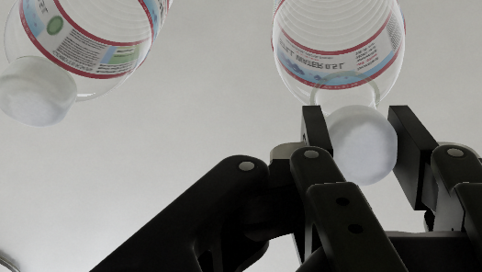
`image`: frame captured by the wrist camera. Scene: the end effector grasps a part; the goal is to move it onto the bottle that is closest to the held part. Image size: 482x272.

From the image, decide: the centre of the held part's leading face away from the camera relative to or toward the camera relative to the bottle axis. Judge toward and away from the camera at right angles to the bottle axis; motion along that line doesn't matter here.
away
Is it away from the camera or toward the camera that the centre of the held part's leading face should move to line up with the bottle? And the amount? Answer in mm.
toward, 5.8 mm
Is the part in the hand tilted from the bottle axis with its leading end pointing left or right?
left
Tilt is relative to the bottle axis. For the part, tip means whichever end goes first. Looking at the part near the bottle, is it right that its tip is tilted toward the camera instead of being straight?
No
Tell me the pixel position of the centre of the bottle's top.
(347, 116)
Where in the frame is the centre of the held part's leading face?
(354, 141)
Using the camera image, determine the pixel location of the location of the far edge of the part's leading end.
(362, 176)
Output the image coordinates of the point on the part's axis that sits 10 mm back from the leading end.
(360, 149)
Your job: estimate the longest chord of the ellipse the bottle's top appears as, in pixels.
60 px
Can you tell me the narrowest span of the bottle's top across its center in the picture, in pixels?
44 px
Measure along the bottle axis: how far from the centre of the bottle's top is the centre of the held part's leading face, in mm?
7.4 mm
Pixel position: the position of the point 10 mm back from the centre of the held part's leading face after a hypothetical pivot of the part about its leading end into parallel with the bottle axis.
(357, 161)
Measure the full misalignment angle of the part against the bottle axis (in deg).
28 deg
